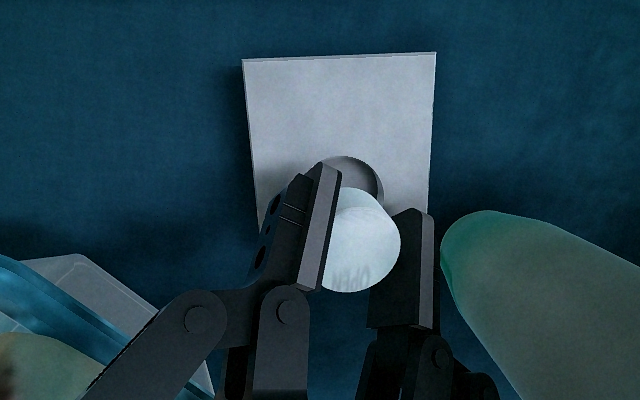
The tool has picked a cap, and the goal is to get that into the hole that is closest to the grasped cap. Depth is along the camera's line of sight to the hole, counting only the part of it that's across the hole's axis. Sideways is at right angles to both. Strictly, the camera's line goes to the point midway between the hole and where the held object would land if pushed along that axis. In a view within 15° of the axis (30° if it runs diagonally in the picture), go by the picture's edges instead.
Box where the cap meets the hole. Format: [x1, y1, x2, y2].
[240, 120, 460, 340]
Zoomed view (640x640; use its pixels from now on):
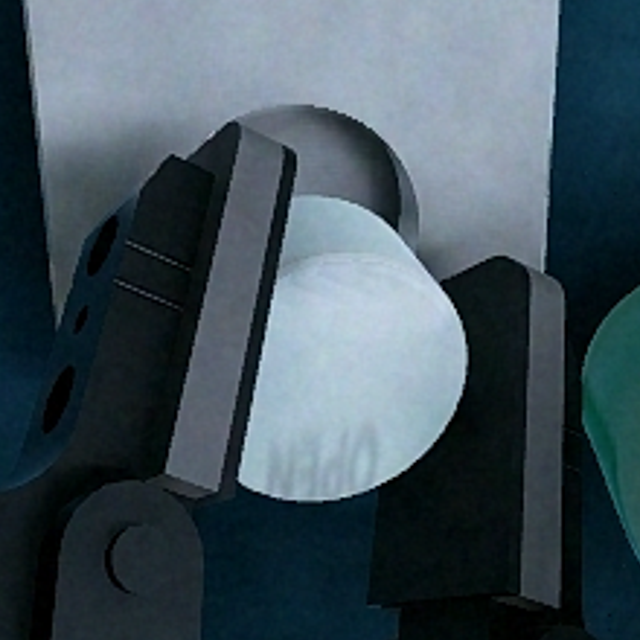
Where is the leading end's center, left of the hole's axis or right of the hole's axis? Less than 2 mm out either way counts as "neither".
Left
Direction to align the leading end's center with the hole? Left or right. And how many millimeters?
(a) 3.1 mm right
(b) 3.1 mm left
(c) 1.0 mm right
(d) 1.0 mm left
a
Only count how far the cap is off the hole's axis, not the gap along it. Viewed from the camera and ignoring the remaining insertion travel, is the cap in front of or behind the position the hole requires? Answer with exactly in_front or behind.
behind
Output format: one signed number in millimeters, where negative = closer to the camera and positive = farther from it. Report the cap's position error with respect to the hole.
5.3
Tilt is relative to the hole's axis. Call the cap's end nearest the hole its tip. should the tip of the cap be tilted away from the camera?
yes
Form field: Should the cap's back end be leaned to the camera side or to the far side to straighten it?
The back end should be leaned 7.7° to the camera side.
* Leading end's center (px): (295, 315)
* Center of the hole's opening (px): (290, 234)
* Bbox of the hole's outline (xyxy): [159, 105, 419, 353]
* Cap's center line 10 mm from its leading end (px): (318, 357)
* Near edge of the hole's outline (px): (242, 115)
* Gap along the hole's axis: 12.2 mm
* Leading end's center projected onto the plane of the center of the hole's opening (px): (282, 279)
